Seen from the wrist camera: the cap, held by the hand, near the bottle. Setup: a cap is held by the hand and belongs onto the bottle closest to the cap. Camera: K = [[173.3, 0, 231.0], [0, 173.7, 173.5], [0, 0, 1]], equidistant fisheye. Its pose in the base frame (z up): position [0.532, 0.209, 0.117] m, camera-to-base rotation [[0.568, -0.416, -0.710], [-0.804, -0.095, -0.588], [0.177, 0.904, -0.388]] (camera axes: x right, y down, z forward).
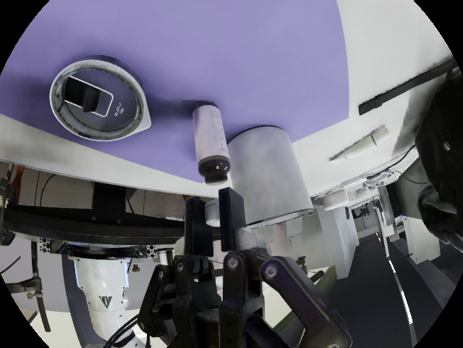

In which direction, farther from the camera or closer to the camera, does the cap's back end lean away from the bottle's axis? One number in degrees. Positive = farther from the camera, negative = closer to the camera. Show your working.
If it were straight, the cap would be seen about 76° from end-on
It's seen about 68° from end-on
Its back end leans 76 - 68 = 8° closer to the camera, so its leading end points farther from the camera
Final answer: -8
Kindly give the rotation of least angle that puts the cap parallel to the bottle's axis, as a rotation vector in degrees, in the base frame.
[10, -4, 0]
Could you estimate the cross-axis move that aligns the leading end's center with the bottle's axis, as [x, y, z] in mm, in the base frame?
[4.3, 2.9, 0.0]
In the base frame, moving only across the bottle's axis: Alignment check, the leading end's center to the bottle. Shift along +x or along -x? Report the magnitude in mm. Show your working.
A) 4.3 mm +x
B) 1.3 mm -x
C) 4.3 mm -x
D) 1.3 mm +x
Move right ≈ -0.1 mm, along [0.56, -0.83, 0.00]
Move farther from the camera ≈ -5.2 mm, along [-0.83, -0.56, 0.00]
x: -0.1 × 0.56 + -5.2 × -0.83 = 4.3 mm
Final answer: A
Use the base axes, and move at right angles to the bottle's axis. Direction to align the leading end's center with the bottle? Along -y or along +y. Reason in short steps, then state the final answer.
Move right ≈ -0.1 mm, along [0.56, -0.83, 0.00]
Move farther from the camera ≈ -5.2 mm, along [-0.83, -0.56, 0.00]
y: -0.1 × -0.83 + -5.2 × -0.56 = 3.0 mm
Final answer: +y
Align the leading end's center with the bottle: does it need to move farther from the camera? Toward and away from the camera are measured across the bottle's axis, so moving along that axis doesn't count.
No
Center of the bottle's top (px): [216, 181]
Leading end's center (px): [220, 204]
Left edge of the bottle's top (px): [205, 183]
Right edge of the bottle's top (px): [227, 179]
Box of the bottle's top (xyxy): [205, 176, 227, 185]
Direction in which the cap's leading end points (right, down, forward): [-0.08, -0.84, 0.53]
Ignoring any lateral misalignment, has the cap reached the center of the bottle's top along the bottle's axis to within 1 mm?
No
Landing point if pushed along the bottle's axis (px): [216, 183]
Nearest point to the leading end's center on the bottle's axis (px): [219, 202]
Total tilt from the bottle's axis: 10°
